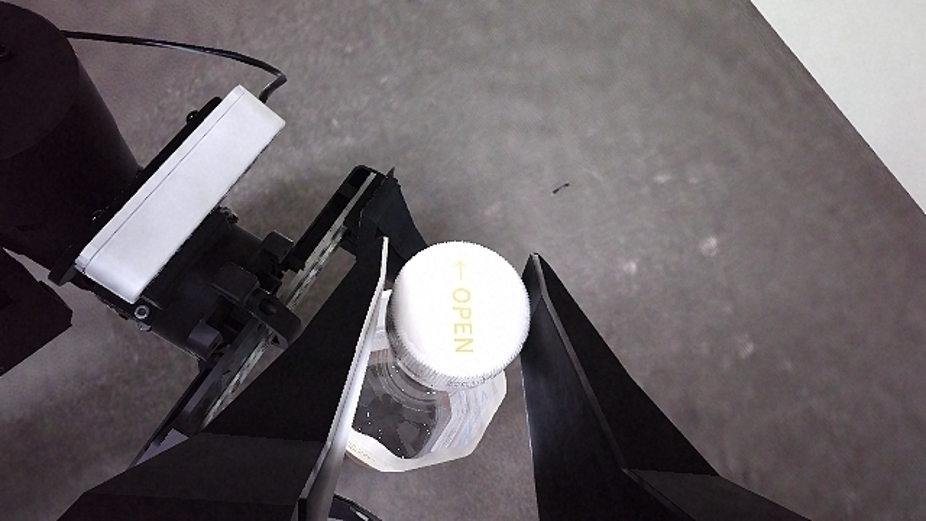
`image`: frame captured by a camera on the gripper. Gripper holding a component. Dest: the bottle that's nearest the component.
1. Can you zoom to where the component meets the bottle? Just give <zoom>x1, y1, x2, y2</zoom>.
<zoom>300, 220, 530, 450</zoom>
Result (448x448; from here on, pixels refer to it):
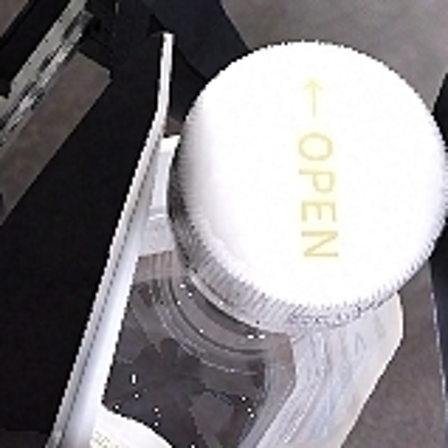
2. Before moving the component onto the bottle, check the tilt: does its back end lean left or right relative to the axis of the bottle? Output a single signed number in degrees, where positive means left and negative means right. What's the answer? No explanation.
-1
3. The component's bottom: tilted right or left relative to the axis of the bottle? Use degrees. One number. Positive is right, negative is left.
-1
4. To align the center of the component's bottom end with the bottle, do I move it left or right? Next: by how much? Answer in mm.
right, 1 mm
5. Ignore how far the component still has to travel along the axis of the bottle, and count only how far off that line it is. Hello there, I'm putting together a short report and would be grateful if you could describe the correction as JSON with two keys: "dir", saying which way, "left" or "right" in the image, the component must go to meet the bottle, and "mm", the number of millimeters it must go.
{"dir": "right", "mm": 1}
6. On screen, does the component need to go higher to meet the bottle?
Yes
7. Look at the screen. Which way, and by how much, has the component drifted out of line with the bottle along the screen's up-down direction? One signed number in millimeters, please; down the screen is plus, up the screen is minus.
+1 mm
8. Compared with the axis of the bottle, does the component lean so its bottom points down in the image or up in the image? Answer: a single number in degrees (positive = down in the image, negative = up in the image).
3
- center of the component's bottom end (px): (293, 206)
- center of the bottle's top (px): (264, 250)
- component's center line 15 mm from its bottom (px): (319, 166)
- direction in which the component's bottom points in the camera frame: [-0.20, 0.39, 0.90]
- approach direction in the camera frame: [-0.18, 0.34, 0.92]
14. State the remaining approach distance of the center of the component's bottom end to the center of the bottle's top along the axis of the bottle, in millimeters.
Can't tell exactly when looking along the axis: about 24 to 42 mm. A look from the side would settle it.
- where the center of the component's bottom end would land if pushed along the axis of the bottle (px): (259, 255)
